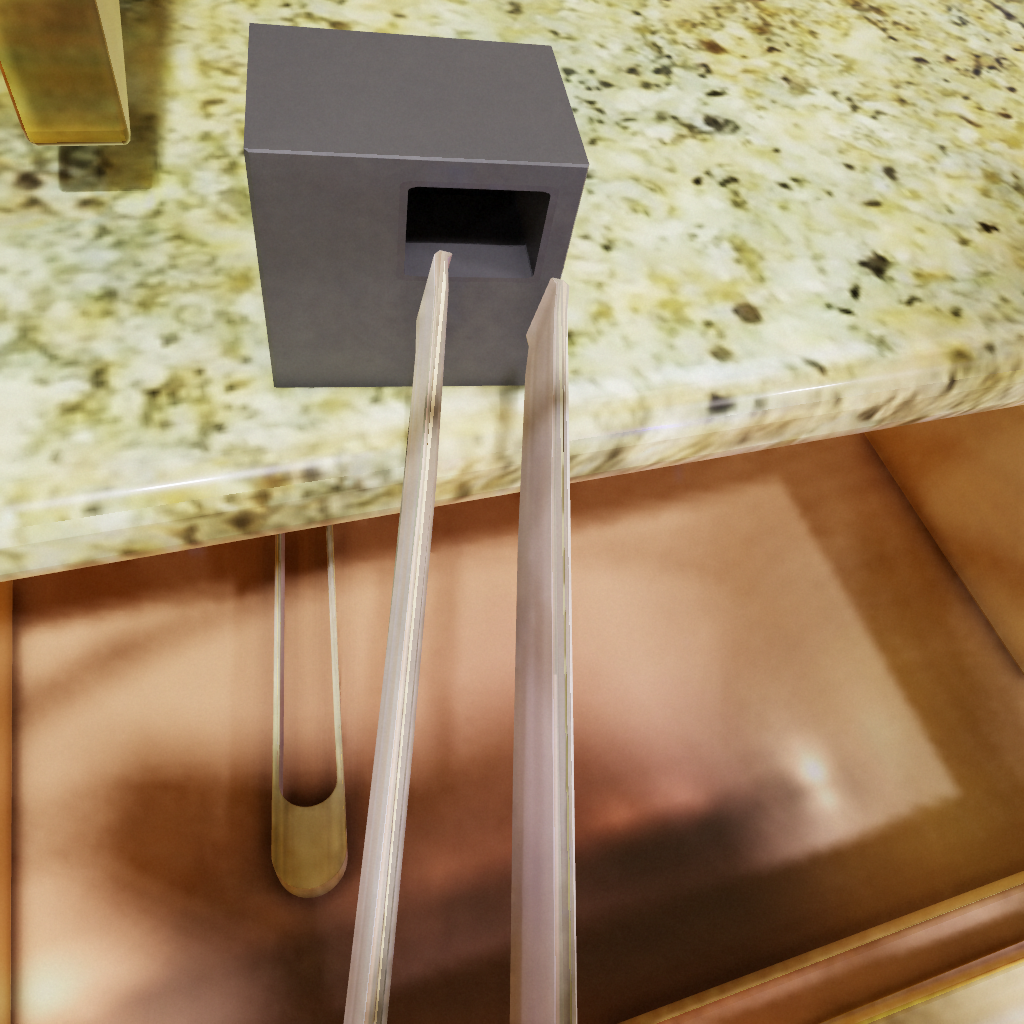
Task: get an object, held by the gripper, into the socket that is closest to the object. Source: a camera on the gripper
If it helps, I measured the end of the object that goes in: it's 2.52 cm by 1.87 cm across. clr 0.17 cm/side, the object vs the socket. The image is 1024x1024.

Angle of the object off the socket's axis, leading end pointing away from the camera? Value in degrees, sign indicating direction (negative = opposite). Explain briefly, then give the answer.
If it were straight, the object would be seen about 43° from end-on
It's seen about 44° from end-on
Its back end leans 44 - 43 = 1° further from the camera, so its leading end points nearer to the camera
Answer: -1
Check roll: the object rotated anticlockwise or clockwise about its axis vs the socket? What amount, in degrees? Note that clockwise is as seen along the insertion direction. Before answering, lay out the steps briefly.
Across its leading end, its midline runs from (426, 281) to (553, 311)
Matched to the socket, that would run from (425, 288) to (555, 305)
So it's rolled about 8° clockwise
Answer: 8 deg clockwise
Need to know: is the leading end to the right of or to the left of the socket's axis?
right
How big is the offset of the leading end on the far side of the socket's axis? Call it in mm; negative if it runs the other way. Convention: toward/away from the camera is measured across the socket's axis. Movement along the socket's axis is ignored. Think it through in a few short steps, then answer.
Leading end at (491, 296), socket at (474, 235)
Gap along the axis ≈ 23.0 mm
Pushed straight in, it lands at (476, 218)
Its miss has a component of 16.4 px nearer to the camera
Scale that way ≈ 4.02 px/mm
Offset = 16.4 / 4.02 = 4.1 mm
Answer: -4.1
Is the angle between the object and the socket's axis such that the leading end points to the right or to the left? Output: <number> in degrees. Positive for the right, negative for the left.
10
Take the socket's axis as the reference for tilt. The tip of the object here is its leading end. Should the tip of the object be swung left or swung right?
It should be swung left.
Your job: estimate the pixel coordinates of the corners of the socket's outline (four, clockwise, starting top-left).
(408, 186), (551, 191), (532, 278), (403, 276)
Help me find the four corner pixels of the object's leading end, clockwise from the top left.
(436, 245), (568, 277), (539, 341), (417, 314)
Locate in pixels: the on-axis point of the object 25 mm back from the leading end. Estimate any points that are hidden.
(485, 400)
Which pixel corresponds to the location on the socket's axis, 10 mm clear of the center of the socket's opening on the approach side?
(480, 267)
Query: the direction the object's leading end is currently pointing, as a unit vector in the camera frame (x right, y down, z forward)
[0.02, -0.85, 0.52]
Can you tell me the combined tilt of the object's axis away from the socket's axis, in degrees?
10
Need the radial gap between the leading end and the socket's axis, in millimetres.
4.2
